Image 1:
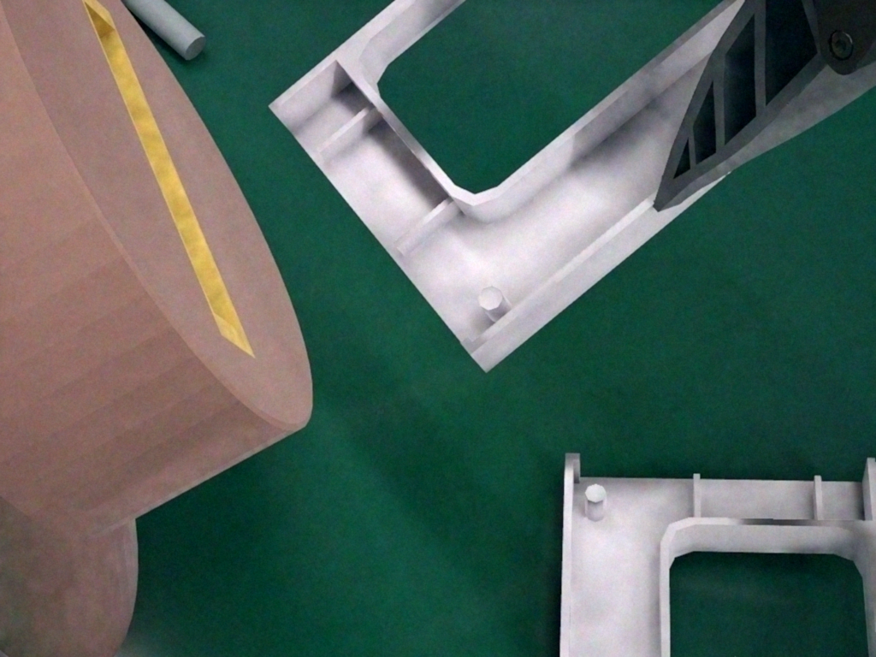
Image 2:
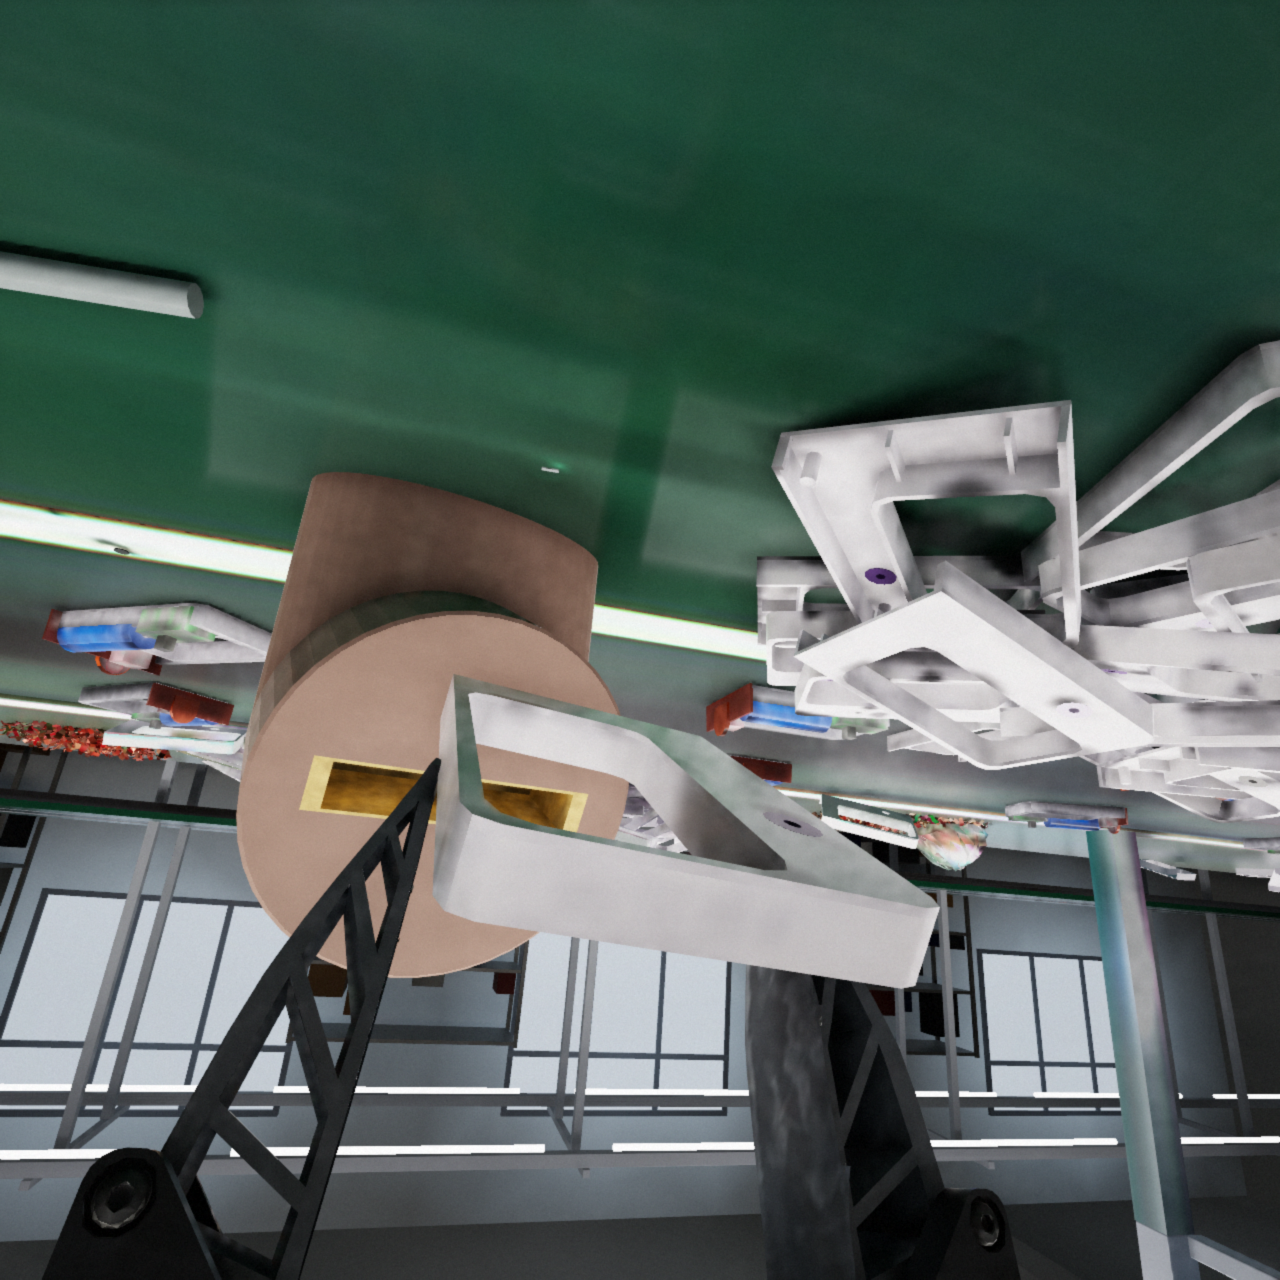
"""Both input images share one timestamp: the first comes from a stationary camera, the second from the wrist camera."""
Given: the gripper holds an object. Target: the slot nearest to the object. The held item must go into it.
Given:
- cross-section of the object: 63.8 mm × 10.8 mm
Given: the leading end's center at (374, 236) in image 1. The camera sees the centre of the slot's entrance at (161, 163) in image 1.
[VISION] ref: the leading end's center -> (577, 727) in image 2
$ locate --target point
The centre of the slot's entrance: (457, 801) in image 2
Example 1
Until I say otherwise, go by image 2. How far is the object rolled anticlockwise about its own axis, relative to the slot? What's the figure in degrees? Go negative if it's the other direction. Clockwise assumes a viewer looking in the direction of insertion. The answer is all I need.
0
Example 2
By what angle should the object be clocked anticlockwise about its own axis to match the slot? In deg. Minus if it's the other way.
0
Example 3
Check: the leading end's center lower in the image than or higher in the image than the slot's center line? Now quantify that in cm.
higher, 2.36 cm
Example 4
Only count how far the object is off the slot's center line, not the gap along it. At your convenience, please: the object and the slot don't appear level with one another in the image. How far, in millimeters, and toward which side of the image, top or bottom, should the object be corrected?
Toward the bottom, 23.6 mm
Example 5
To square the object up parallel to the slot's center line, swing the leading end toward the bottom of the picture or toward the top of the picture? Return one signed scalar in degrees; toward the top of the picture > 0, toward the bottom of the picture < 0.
+6
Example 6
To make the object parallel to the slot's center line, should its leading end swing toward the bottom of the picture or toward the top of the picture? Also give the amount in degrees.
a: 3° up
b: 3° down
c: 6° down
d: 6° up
d
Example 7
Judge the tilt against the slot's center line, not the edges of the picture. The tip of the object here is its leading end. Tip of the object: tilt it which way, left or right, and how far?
11° to the left
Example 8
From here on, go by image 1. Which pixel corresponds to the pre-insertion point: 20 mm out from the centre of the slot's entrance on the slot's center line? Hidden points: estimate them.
(262, 105)
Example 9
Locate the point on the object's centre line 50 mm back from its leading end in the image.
(590, 57)
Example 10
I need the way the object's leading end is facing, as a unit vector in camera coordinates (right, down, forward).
[-0.77, 0.64, 0.02]
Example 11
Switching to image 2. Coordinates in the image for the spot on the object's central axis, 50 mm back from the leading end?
(626, 791)
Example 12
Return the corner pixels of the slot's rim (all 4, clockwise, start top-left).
(333, 761), (573, 794), (561, 834), (320, 808)
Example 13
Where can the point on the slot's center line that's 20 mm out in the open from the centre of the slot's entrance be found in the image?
(475, 833)
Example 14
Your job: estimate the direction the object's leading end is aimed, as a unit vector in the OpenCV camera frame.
[-0.26, -0.11, 0.96]
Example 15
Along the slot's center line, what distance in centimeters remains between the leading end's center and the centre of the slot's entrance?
2.29 cm
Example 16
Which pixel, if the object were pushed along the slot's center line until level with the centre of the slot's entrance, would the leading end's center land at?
(546, 702)
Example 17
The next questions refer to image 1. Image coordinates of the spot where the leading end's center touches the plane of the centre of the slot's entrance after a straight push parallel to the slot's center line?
(265, 296)
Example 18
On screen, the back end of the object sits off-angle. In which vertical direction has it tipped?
Up
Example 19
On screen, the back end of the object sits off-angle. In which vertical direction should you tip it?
Down
